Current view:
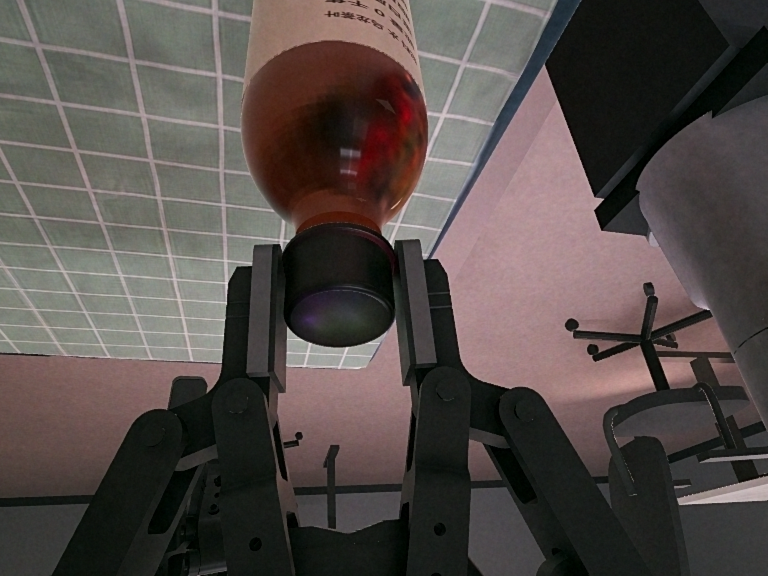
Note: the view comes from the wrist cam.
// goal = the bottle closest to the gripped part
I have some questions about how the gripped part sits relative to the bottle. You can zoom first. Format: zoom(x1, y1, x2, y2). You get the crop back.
zoom(240, 170, 440, 370)
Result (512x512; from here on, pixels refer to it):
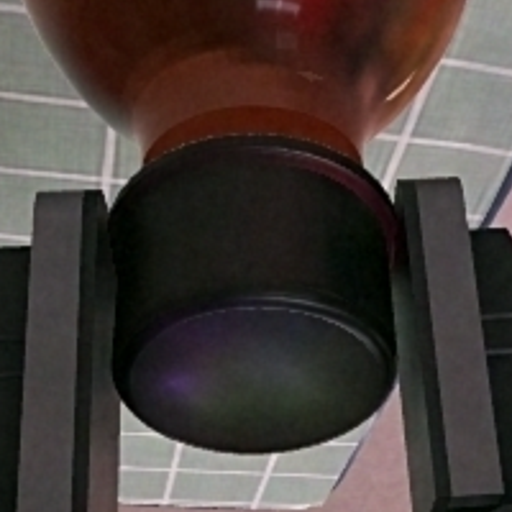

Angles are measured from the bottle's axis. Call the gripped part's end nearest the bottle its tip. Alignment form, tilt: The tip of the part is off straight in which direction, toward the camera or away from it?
The tip is off straight by 7° away from the camera.

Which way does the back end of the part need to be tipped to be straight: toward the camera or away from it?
The back end needs to be tipped away from the camera.

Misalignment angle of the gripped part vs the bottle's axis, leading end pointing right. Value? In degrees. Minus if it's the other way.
1
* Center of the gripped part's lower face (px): (254, 237)
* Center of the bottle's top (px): (253, 177)
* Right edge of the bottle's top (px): (365, 175)
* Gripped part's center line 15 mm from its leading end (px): (255, 340)
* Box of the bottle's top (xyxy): [140, 105, 363, 240]
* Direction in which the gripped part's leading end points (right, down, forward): [-0.06, -0.78, 0.62]
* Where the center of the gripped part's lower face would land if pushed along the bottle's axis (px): (253, 180)
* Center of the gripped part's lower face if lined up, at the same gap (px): (254, 234)
